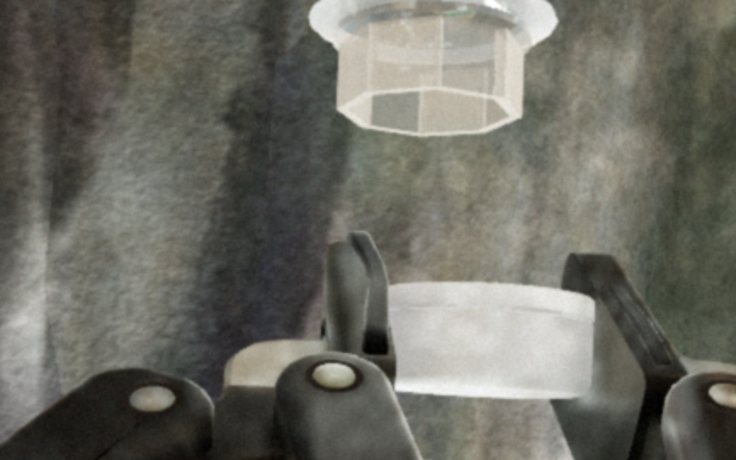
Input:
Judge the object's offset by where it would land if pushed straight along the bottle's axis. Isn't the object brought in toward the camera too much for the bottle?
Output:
No
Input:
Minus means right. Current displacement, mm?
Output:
-7.3 mm
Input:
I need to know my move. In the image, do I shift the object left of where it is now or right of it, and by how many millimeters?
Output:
Left of it, 7.3 mm
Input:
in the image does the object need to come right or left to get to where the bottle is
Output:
left
